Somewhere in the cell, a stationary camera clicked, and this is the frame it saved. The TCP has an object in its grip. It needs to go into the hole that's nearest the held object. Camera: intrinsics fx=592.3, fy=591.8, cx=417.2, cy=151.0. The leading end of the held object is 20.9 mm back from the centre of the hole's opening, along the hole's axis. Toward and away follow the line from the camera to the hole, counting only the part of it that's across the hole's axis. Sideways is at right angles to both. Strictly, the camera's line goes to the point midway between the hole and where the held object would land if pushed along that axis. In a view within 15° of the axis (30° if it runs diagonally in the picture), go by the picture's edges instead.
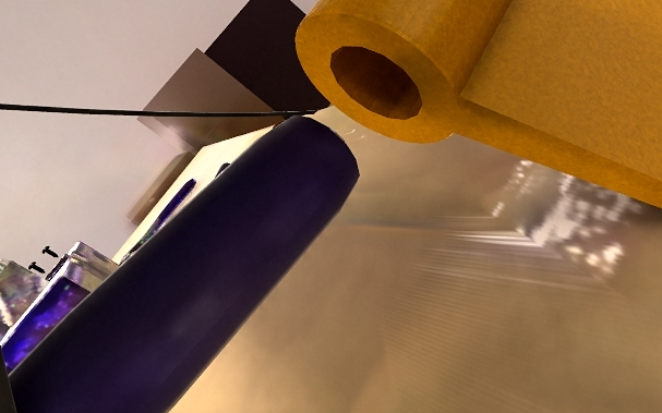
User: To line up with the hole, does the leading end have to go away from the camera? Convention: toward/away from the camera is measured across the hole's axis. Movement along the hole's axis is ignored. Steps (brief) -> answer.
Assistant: Leading end at [327, 144], hole at [375, 84]
Gap along the axis ≈ 20.9 mm
Pushed straight in, it lands at [373, 75]
Its miss has a component of 6.9 px towards the camera
Scale that way ≈ 2.24 px/mm
Offset = 6.9 / 2.24 = 3.1 mm
Final answer: Yes
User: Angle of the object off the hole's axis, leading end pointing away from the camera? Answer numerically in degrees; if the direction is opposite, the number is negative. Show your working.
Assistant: If it were straight, the object would be seen about 66° from end-on
It's seen about 60° from end-on
Its rear end leans 66 - 60 = 6° towards the camera, so its leading end points away from the camera
Final answer: 6
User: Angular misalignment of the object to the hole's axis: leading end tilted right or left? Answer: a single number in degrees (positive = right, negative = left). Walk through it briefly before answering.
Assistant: Leading end at [327, 144]
50 mm back along its center line: [146, 337]
If it were straight, that would be at [182, 365]
The difference has a component of 43.4 px left
At about 5.99 px/mm, that's 43.4 / 5.99 = 7.2 mm
Its rear end leans asin(7.2 / 50) = 8° that way, so its leading end points right
Final answer: 8
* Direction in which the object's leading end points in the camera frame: [0.51, -0.64, 0.57]
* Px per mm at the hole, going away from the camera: 2.2
